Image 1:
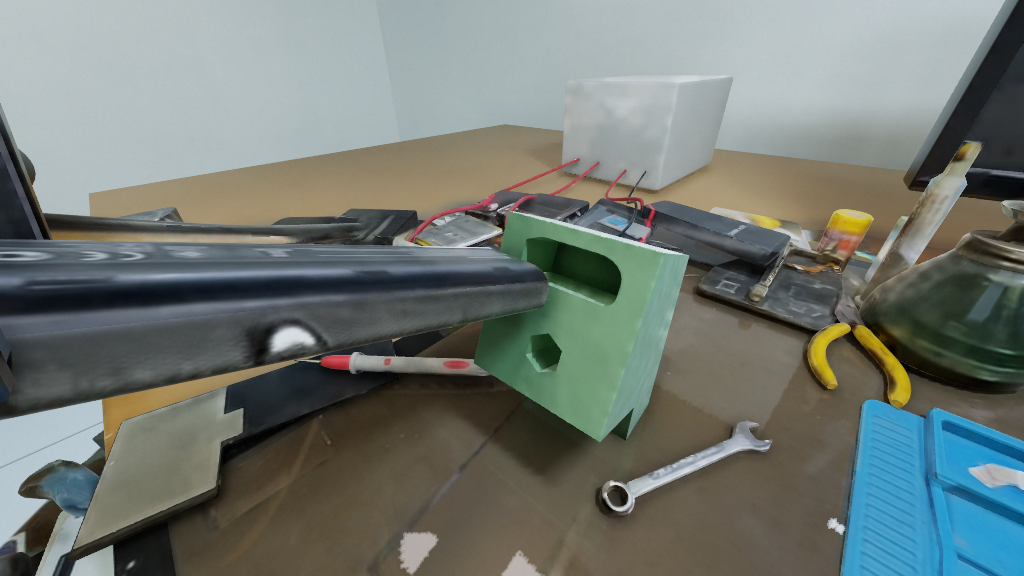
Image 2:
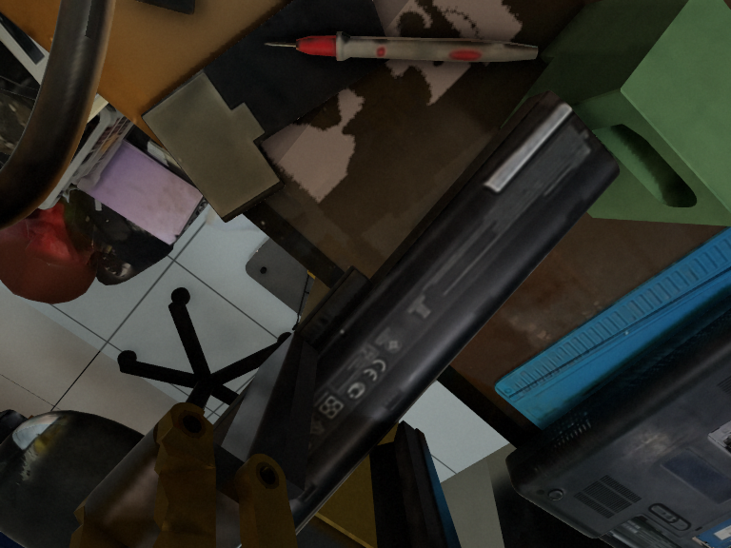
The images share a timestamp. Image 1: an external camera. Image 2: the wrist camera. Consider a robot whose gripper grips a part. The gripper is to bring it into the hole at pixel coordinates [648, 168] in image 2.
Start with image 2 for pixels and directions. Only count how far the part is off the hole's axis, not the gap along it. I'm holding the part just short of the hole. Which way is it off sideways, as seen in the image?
Left.
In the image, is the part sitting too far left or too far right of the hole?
Left
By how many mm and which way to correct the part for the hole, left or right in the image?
27.6 mm right
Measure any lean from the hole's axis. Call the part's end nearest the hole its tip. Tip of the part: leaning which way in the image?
Right
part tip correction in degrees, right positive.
-4
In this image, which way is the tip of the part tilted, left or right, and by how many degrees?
Right, 4 degrees
